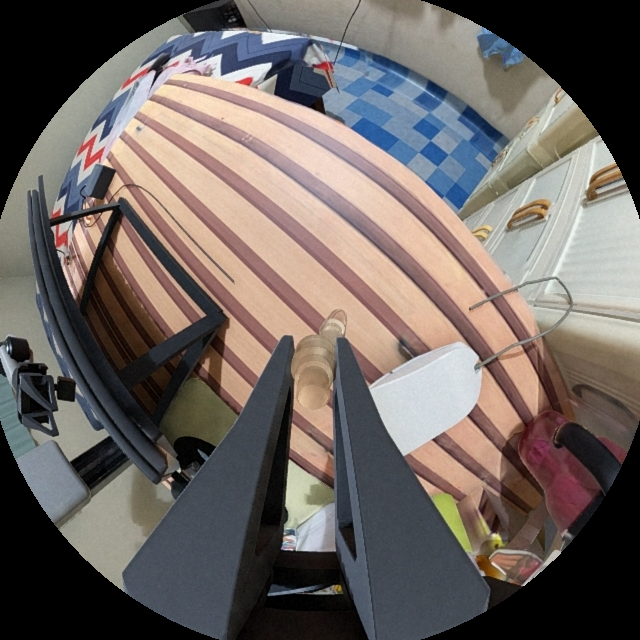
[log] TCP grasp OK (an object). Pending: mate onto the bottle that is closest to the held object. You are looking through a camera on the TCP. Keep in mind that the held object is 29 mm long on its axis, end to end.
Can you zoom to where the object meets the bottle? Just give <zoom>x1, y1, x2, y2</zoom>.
<zoom>260, 310, 370, 420</zoom>
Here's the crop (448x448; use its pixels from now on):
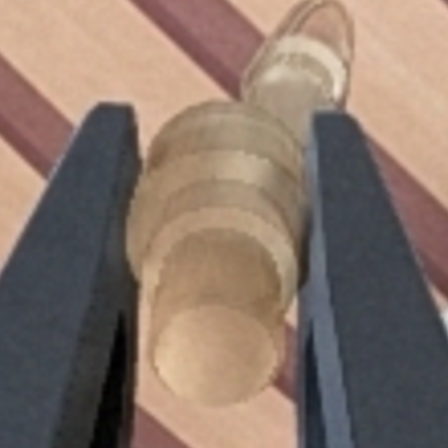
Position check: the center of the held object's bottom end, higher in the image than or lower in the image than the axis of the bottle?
higher
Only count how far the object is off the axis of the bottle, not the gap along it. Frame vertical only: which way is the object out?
Toward the top
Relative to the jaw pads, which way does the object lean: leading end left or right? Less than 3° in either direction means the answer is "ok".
ok
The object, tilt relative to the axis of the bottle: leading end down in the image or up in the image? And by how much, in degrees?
up, 4°
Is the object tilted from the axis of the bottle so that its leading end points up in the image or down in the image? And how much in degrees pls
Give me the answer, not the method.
up, 4°
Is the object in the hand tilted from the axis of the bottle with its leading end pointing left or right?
left
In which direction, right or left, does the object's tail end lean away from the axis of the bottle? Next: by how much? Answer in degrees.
right, 8°
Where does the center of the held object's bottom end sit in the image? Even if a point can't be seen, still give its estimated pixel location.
(224, 178)
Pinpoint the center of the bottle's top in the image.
(287, 108)
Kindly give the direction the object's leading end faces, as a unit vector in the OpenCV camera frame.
[0.00, -0.21, 0.98]
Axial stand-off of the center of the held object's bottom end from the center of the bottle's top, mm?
Unclear from nearly end-on: roughly 27 to 39 mm. A side view would settle it.
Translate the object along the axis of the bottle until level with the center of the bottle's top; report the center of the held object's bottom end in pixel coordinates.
(269, 98)
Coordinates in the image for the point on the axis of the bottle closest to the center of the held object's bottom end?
(250, 191)
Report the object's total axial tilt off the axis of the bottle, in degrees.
9°
